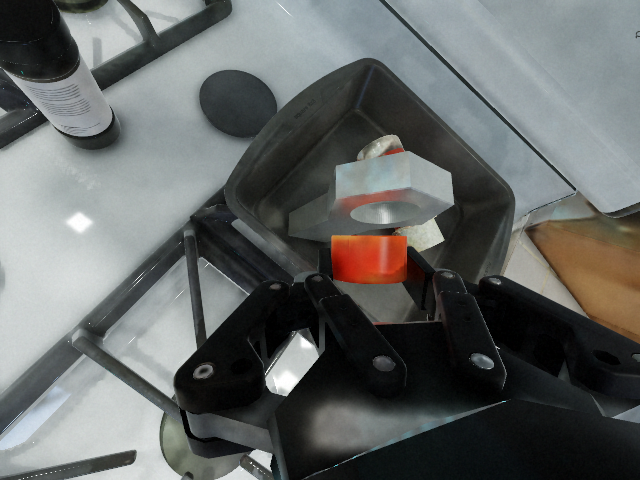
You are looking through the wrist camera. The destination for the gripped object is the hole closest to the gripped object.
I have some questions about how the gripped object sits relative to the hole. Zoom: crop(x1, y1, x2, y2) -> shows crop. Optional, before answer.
crop(270, 150, 450, 330)
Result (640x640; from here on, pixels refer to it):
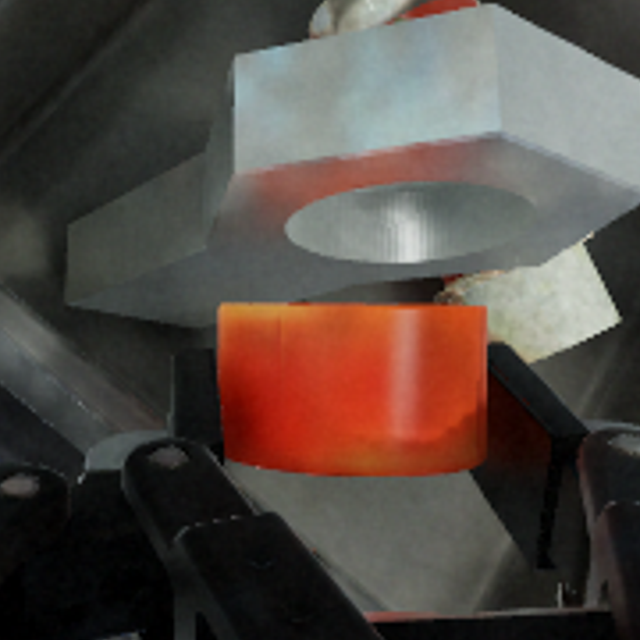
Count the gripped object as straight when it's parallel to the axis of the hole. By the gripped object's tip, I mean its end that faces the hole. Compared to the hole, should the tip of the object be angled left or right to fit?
Left.
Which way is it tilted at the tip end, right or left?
right
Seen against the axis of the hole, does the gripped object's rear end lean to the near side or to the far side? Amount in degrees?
far side, 14°
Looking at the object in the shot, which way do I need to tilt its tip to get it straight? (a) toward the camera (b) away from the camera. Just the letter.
b
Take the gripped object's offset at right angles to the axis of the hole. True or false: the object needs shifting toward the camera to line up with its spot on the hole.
False
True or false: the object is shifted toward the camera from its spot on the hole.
True
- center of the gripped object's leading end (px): (350, 304)
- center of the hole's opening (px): (408, 226)
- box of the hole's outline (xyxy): [286, 181, 536, 261]
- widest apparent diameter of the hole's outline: 251 px
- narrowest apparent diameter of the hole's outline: 79 px
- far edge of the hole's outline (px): (406, 261)
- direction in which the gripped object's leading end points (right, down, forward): [0.01, -1.00, -0.02]
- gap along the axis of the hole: 18 mm
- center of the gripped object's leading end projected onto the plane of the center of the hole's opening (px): (347, 199)
